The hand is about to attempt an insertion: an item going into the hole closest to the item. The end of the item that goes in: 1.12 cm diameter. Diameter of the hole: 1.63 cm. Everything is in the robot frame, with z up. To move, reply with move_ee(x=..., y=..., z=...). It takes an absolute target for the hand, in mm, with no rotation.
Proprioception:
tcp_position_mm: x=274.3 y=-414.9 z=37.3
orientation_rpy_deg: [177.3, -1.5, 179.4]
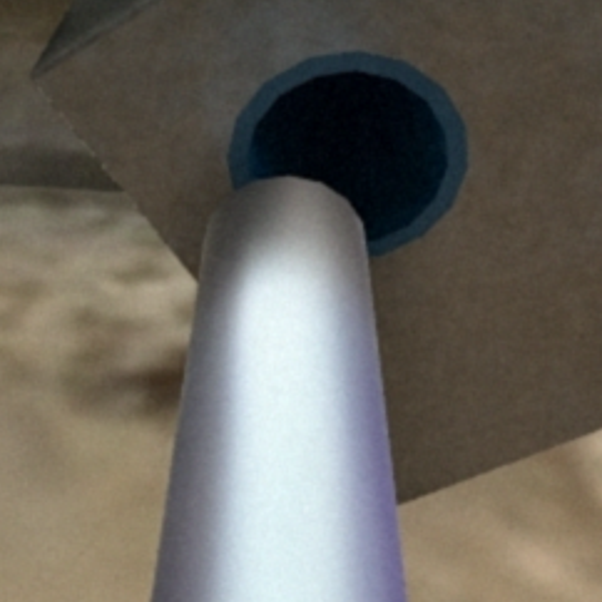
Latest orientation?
[177.3, -1.5, 179.4]
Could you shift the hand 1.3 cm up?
move_ee(x=274.3, y=-414.9, z=50.3)
